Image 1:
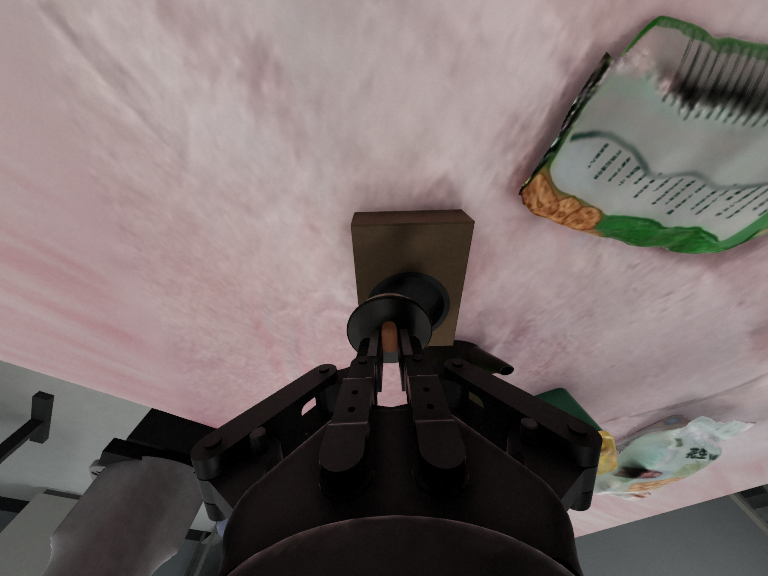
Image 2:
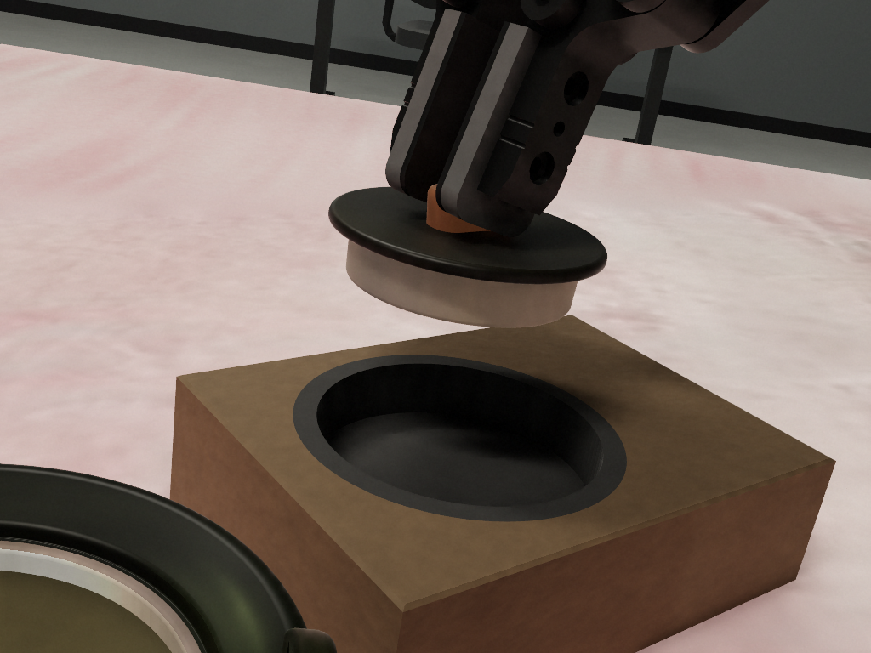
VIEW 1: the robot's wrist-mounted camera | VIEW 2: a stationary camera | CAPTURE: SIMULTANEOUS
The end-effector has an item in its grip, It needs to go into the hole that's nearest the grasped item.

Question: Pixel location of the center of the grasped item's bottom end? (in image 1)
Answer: (389, 321)

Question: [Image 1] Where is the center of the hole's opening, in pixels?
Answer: (408, 308)

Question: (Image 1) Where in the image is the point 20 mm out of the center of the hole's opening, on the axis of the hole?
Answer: (410, 324)

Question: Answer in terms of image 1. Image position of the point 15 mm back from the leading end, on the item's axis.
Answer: (389, 334)

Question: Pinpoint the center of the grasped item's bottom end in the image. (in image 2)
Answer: (458, 285)

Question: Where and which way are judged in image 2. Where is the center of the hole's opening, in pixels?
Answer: (460, 426)

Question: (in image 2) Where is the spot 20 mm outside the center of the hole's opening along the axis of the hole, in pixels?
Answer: (476, 338)

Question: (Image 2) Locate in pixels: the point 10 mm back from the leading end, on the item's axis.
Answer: (466, 240)

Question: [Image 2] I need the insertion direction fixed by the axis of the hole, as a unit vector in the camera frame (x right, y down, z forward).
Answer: [-0.15, 0.91, 0.38]

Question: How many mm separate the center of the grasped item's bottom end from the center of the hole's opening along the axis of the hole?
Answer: 24 mm

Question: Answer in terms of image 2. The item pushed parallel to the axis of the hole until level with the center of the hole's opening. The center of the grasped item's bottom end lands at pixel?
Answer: (441, 386)

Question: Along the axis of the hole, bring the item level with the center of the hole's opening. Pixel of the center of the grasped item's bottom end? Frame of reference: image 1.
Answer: (387, 301)

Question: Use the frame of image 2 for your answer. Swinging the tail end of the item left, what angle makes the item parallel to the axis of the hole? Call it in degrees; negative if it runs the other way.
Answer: 1

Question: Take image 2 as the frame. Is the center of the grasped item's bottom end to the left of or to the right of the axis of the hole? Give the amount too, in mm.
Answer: 5 mm left

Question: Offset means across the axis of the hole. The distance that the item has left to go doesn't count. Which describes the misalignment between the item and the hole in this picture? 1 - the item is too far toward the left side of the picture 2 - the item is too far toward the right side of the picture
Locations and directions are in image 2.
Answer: 1

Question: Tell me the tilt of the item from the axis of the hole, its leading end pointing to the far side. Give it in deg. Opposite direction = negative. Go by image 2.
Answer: -2

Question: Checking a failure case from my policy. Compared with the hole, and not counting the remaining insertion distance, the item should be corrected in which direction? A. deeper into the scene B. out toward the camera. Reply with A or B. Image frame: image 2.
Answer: B

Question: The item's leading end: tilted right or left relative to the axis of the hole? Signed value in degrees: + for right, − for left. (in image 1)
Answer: 0
